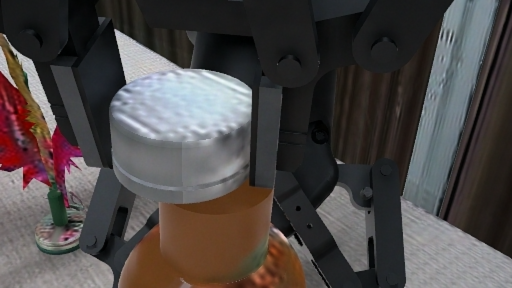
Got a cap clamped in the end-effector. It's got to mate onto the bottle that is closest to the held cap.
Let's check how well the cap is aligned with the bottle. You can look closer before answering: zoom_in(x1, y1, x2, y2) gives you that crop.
zoom_in(60, 18, 330, 288)
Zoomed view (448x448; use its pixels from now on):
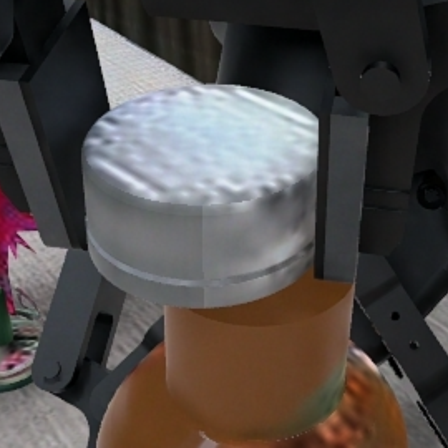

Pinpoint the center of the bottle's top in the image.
[260, 264]

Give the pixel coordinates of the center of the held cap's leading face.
[209, 230]

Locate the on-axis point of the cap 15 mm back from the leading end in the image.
[205, 156]

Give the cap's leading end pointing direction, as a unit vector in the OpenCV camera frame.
[-0.04, 0.82, 0.57]

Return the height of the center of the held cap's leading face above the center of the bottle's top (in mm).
5.8 mm

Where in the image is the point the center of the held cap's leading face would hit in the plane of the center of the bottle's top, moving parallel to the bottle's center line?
[210, 257]

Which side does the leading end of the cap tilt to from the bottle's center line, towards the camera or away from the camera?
Away

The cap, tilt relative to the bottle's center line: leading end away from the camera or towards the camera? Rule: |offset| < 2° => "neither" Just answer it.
Away

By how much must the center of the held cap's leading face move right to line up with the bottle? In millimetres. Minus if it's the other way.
8.7

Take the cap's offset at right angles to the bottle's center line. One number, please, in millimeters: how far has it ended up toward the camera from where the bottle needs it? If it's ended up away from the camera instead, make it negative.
-2.6 mm

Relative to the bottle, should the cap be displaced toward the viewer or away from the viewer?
Toward the viewer
